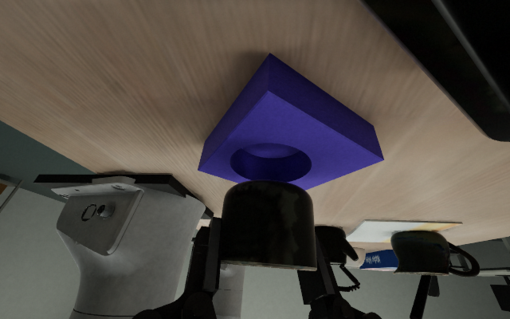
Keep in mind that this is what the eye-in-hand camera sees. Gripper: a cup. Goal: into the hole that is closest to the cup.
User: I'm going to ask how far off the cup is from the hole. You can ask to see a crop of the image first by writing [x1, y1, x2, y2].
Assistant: [150, 99, 370, 319]
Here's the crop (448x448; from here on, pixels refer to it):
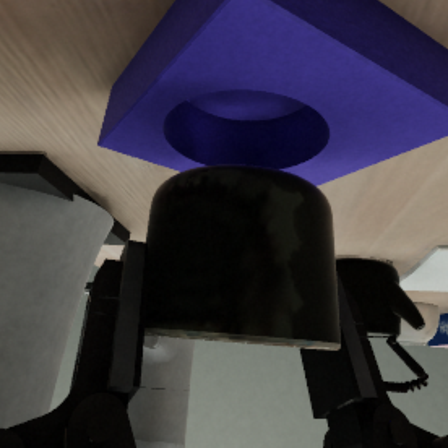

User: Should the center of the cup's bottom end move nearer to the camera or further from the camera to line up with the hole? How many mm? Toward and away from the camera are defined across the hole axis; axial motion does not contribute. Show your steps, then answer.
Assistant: Leading end at (241, 192), hole at (244, 138)
Gap along the axis ≈ 23.2 mm
Pushed straight in, it lands at (243, 132)
Its miss has a component of 5.7 px nearer to the camera
Scale that way ≈ 1.33 px/mm
Offset = 5.7 / 1.33 = 4.3 mm
=> 4.3 mm further
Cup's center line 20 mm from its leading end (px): (238, 254)
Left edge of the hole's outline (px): (163, 134)
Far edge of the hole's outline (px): (243, 171)
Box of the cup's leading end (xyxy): [163, 161, 320, 214]
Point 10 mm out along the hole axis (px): (243, 162)
